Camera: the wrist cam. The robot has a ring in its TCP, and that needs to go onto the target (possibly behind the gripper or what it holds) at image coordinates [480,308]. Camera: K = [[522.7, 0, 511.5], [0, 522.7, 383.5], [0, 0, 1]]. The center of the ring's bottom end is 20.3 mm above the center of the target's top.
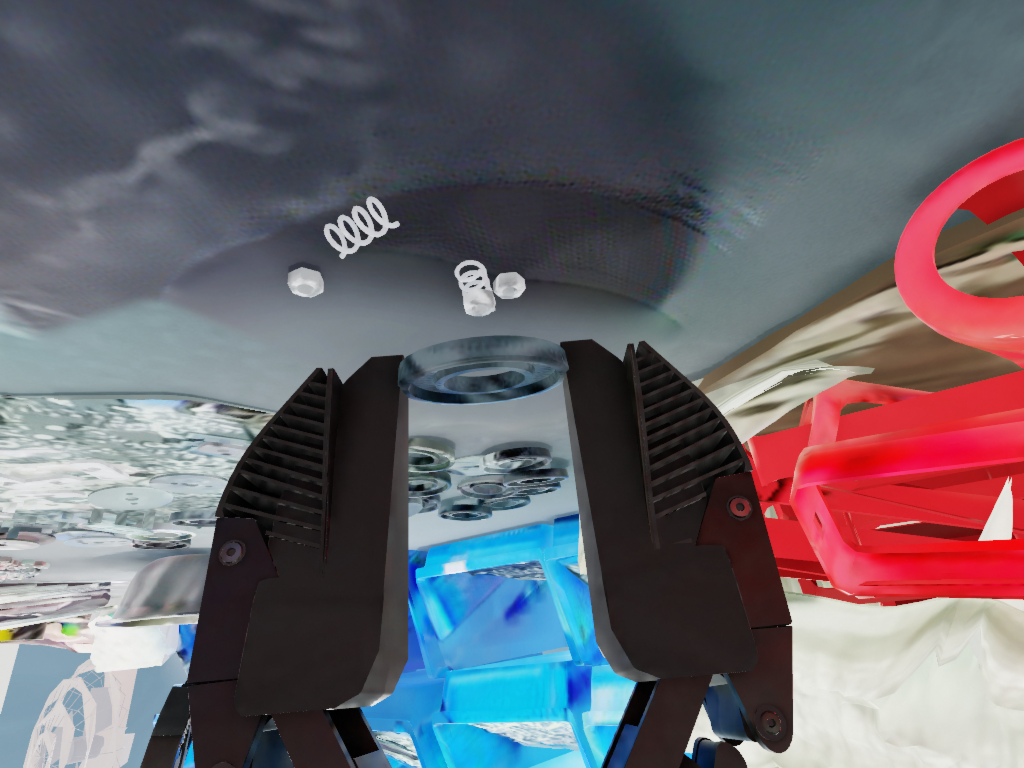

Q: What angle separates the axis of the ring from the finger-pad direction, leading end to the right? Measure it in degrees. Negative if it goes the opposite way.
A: -1
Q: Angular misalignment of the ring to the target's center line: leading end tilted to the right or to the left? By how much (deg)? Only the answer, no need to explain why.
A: left, 1 deg
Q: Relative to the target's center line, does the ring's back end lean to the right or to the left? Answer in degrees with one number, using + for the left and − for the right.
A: -1
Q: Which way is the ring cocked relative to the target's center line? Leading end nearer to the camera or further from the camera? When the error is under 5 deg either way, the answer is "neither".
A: nearer
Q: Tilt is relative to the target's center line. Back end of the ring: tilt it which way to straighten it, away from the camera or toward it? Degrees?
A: Toward the camera, 10°
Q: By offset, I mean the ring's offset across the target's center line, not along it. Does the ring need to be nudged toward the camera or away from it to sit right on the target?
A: Away from it
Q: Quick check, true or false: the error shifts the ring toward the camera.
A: True
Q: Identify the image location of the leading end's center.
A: [483, 364]
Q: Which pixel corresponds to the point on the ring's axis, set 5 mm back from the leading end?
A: [484, 381]
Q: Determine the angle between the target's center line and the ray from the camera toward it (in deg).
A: 57 deg
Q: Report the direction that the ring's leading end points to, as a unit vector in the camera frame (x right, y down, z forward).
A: [-0.10, -0.96, 0.25]
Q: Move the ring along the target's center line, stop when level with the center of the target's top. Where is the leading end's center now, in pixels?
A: [478, 304]
